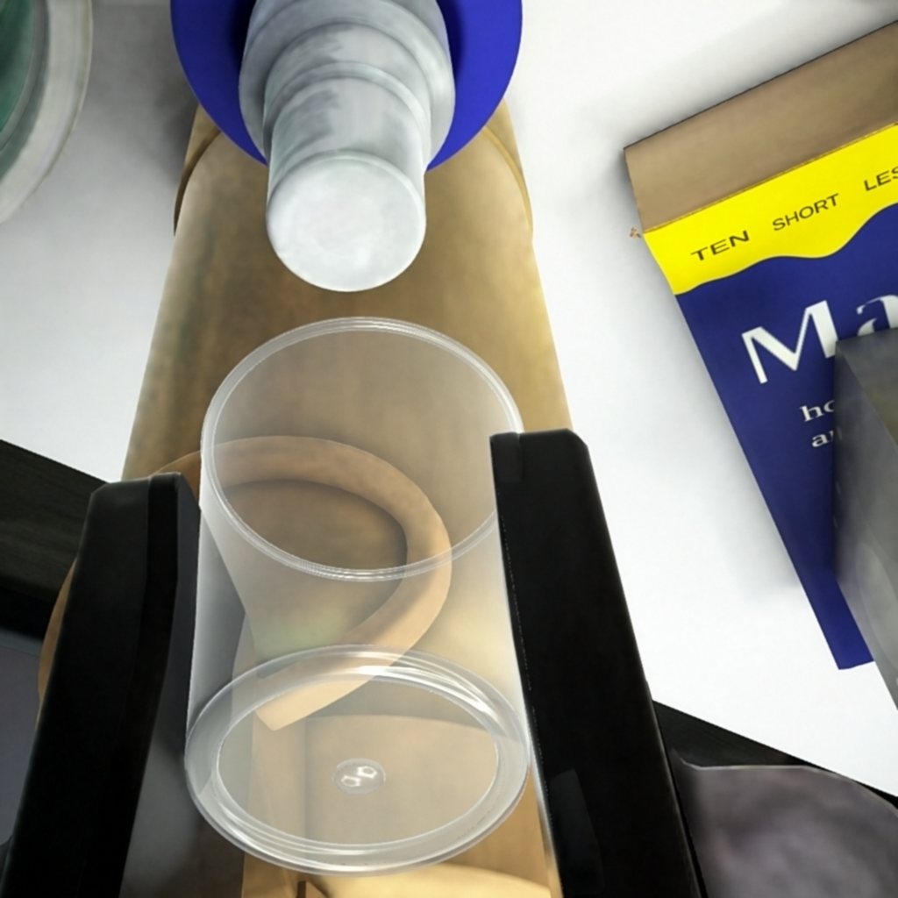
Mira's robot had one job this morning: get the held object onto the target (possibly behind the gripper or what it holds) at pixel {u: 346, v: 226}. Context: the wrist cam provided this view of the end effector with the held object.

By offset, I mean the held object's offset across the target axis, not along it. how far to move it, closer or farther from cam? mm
closer, 1 mm
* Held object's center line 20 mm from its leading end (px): (361,624)
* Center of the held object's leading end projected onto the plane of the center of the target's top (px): (362,235)
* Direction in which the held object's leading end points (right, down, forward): [-0.05, -0.59, 0.81]
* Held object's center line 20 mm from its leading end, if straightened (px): (367,648)
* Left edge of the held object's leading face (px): (202,455)
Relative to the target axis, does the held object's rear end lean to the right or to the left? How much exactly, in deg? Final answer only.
Left, 1°
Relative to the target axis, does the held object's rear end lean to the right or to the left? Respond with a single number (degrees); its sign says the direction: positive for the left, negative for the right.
1
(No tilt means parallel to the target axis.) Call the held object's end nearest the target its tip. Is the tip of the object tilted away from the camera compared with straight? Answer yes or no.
yes
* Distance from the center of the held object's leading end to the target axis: 2 mm
